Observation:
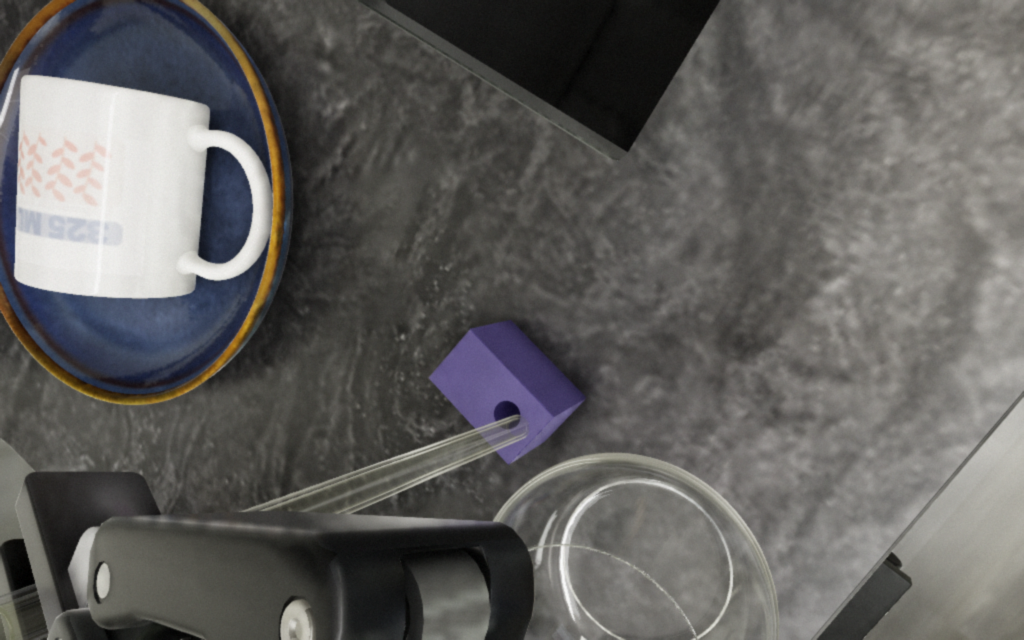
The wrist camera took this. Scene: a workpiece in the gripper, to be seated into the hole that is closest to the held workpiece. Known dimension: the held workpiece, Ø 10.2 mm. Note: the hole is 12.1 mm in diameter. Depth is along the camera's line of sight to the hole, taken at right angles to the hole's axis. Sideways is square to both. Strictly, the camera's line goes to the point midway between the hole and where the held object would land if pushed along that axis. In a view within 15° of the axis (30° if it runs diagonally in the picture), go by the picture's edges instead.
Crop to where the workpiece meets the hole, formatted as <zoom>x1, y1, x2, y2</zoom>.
<zoom>470, 350, 600, 480</zoom>
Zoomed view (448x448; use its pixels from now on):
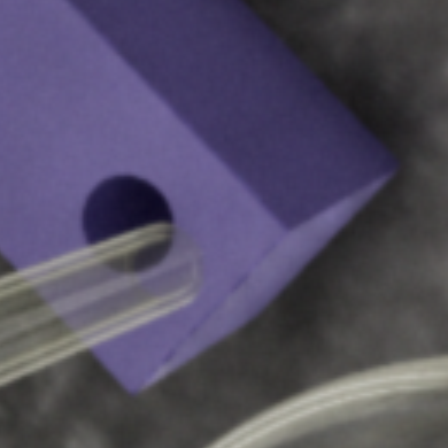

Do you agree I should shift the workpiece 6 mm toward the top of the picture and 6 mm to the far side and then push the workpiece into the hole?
No. Tilt the workpiece's rear end 3° toward the bottom of the picture, pivoting on its leading end. Then make that move, and slide it straight in.

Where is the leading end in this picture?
(164, 266)

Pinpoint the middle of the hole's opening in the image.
(127, 224)

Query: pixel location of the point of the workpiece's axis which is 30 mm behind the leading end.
(53, 309)

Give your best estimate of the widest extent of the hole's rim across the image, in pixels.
101 px

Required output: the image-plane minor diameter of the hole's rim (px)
90 px

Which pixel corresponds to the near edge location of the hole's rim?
(168, 203)

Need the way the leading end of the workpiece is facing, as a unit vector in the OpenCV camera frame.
[0.40, -0.03, 0.92]

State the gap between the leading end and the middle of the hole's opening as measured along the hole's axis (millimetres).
9 mm

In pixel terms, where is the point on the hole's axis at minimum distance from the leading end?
(98, 239)

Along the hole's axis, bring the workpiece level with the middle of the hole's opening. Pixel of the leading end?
(192, 250)
